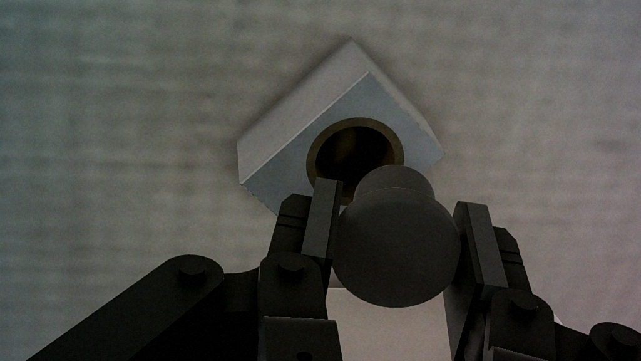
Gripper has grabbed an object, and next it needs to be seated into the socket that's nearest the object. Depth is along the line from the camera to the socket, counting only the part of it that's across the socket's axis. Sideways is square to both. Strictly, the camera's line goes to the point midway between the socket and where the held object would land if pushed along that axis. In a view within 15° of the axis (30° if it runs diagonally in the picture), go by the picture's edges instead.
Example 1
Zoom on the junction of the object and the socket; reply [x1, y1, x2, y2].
[280, 100, 520, 340]
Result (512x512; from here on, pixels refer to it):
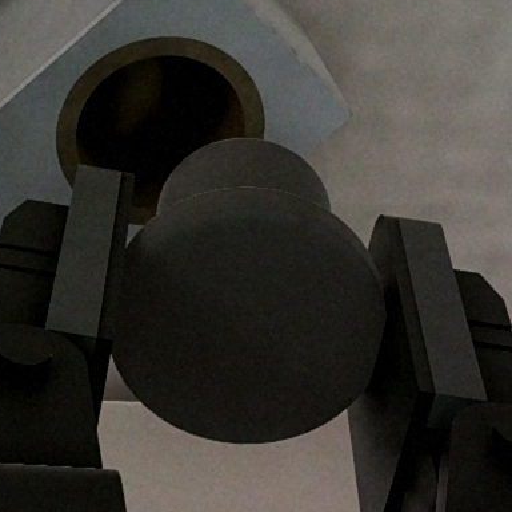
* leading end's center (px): [243, 211]
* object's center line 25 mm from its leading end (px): [245, 320]
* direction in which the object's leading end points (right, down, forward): [0.08, -0.45, 0.89]
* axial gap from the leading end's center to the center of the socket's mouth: 21 mm
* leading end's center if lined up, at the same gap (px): [188, 211]
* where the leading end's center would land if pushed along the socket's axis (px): [211, 134]
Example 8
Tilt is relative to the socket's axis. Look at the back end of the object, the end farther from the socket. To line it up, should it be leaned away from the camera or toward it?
Away
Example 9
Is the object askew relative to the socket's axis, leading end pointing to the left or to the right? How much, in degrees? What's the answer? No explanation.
right, 10.2°
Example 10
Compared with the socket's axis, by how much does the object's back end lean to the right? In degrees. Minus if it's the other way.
-10.2
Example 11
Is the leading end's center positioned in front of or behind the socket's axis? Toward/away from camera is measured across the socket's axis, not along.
behind
